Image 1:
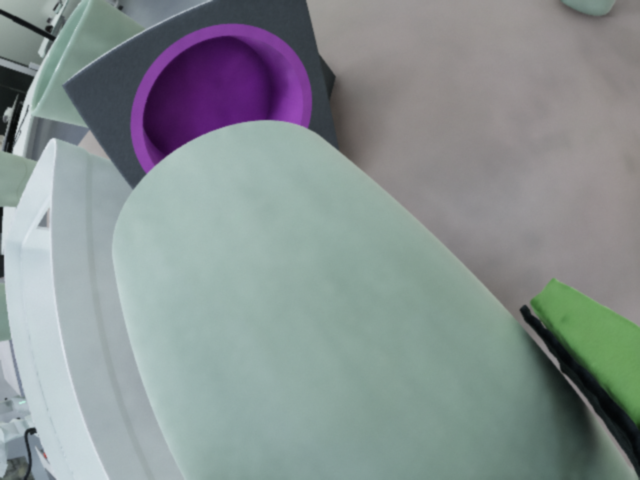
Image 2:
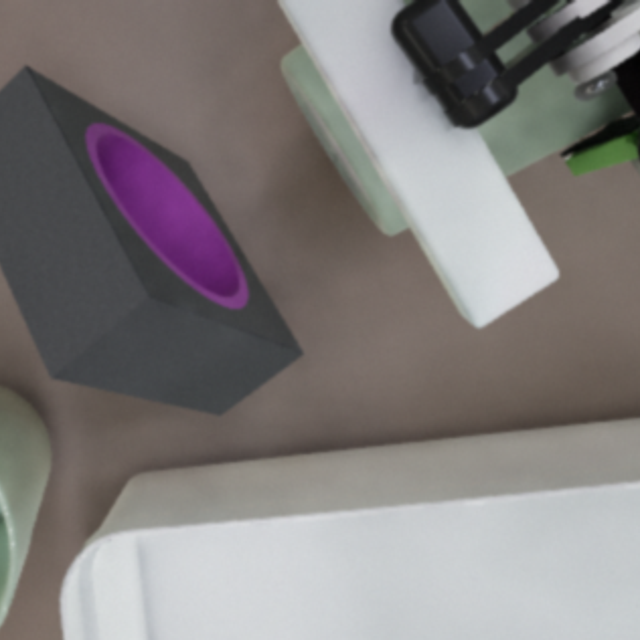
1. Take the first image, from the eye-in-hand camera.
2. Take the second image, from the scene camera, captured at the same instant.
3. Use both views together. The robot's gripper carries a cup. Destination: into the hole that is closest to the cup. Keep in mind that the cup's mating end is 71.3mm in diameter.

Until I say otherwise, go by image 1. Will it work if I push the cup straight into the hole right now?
Not yet. Swing the cup's back end 2.7° left and 13.7° up in the image, pivoting on its leading end. Move the cup 18.9 mm right and 7.3 mm up in the image. Then push it straight in.
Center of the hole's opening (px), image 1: [228, 120]
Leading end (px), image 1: [232, 225]
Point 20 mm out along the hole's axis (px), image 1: [244, 135]
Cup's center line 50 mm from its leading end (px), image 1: [339, 390]
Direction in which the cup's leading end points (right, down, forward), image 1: [-0.56, -0.73, 0.40]
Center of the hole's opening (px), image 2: [170, 214]
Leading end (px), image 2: [331, 150]
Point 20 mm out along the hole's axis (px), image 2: [213, 177]
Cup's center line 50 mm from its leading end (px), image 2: [471, 62]
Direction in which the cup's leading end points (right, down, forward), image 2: [-0.84, 0.52, 0.17]
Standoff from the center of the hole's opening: 57.1 mm
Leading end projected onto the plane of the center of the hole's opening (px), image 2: [199, 259]
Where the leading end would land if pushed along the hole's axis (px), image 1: [189, 149]

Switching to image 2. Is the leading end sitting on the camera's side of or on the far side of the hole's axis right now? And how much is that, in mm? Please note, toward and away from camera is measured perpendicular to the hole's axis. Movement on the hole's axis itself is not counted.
Camera's side, 8.5 mm

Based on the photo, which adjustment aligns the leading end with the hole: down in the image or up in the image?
Up

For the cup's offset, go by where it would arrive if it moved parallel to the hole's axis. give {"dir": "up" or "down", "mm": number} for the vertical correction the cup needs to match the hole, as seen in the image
{"dir": "up", "mm": 18.4}
